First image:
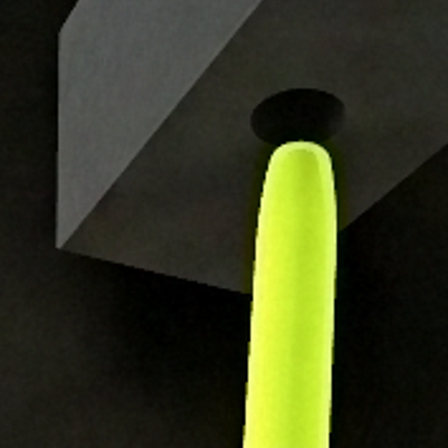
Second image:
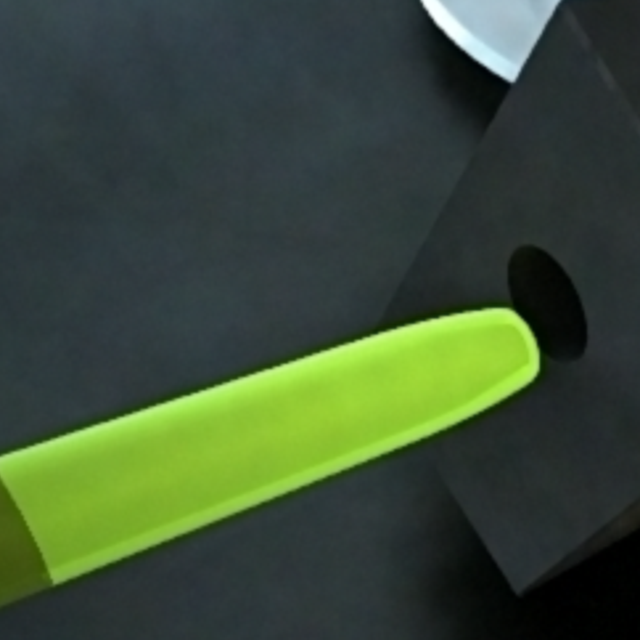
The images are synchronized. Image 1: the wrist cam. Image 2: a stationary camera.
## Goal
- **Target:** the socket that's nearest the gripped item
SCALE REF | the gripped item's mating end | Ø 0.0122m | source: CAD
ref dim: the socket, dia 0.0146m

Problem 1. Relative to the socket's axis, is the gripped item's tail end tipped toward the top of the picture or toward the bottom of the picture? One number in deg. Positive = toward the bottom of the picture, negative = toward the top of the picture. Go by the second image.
-2
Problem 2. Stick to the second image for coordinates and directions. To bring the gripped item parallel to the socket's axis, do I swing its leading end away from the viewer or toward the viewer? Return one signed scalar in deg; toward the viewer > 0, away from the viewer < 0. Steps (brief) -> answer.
If it were straight, the gripped item would be seen about 62° from end-on
It's seen about 66° from end-on
Its tail end leans 66 - 62 = 4° away from the viewer, so its leading end points toward the viewer
Answer: -4
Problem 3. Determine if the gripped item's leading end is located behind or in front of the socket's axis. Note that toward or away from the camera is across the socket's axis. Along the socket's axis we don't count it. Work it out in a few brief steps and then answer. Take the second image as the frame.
The second image: leading end at (522, 342), socket at (546, 305)
The first image: leading end at (300, 154), socket at (298, 119)
Let g be the gap along the axis, d the offset away from the second image's camera, and s the offset downward in the second image
s ≈ 2.9 mm
In the second image it looks 4.3 mm out along the axis: 0.87 g + 0.5 d - 0.01 s = 4.3
In the first image it looks 0.2 mm across the axis (right is positive): -0.76 d + 0.65 s = 0.2
Solving: g = 3.7 mm, d = 2.2 mm
Answer: behind
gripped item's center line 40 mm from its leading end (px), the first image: (288, 399)
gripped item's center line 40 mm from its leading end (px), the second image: (152, 476)
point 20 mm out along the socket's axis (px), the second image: (390, 367)
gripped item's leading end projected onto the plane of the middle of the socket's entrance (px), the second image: (548, 331)
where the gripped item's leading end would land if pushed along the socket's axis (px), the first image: (299, 133)
